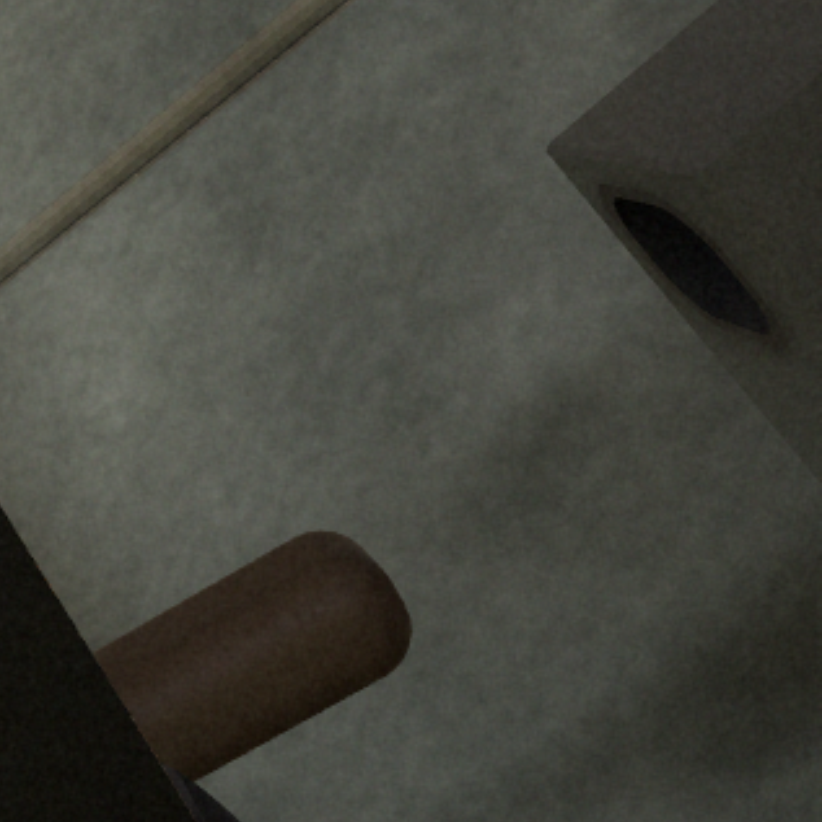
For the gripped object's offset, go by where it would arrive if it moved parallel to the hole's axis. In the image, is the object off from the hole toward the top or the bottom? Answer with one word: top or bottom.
bottom
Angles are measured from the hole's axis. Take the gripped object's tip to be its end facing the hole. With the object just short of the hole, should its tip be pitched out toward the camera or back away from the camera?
Out toward the camera
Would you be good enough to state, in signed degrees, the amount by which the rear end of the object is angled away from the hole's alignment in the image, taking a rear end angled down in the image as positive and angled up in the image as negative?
-10°
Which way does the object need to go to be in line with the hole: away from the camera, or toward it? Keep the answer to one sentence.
It needs to go away from the camera.
